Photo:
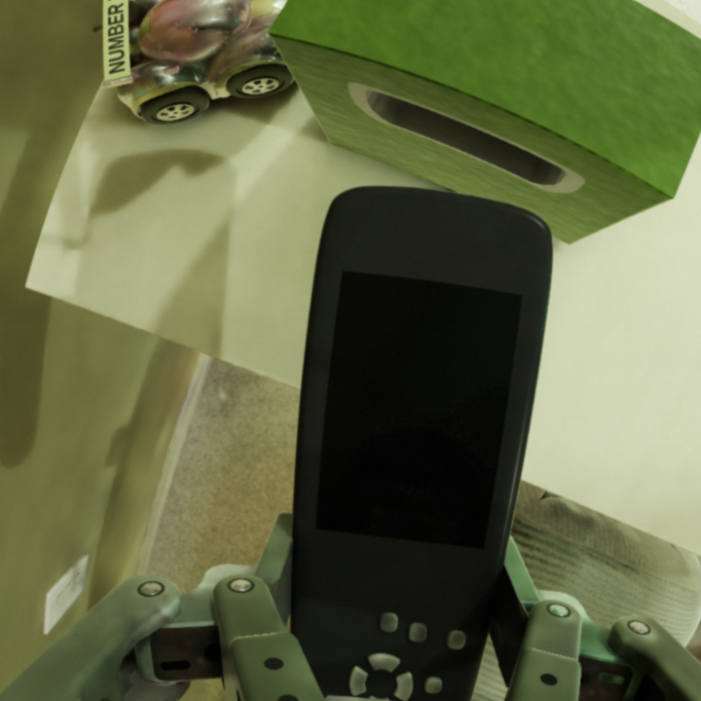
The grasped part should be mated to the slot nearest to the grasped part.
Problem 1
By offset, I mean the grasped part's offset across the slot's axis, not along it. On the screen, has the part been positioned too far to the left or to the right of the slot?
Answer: It has been positioned too far to the right.

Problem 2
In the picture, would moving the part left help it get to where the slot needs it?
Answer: Yes

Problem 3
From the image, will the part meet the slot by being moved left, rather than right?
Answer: Yes

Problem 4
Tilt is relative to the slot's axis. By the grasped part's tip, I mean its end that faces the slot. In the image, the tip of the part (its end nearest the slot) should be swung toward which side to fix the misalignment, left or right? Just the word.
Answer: right

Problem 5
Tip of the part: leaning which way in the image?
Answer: Left

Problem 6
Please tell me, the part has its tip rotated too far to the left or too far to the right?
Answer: Too far to the left.

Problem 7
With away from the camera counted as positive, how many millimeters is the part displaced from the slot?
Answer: -22 mm

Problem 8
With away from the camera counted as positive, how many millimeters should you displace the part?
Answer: 22 mm
